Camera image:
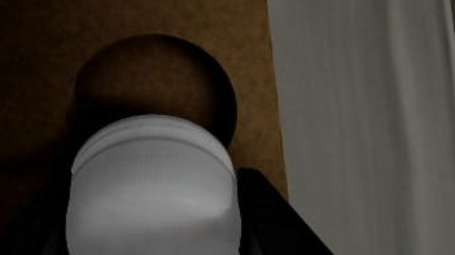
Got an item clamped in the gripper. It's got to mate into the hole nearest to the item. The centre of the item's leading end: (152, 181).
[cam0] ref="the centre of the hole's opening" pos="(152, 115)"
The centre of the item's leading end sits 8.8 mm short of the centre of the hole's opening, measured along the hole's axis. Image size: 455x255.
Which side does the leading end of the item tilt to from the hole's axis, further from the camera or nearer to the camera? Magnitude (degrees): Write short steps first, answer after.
If it were straight, the item would be seen about 32° from end-on
It's seen about 42° from end-on
Its rear end leans 42 - 32 = 10° further from the camera, so its leading end points nearer to the camera
Answer: nearer, 10°

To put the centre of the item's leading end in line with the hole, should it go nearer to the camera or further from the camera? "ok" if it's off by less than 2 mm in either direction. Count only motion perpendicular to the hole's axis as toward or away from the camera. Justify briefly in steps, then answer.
Leading end at (152, 181), hole at (152, 115)
Gap along the axis ≈ 8.8 mm
Pushed straight in, it lands at (152, 158)
Its miss has a component of 42.8 px further from the camera
Scale that way ≈ 4.26 px/mm
Offset = 42.8 / 4.26 = 10.0 mm
Answer: nearer

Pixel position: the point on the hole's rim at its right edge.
(237, 116)

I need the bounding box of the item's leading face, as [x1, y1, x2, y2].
[70, 113, 233, 241]

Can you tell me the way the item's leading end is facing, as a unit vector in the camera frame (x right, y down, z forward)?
[-0.03, -0.41, 0.91]
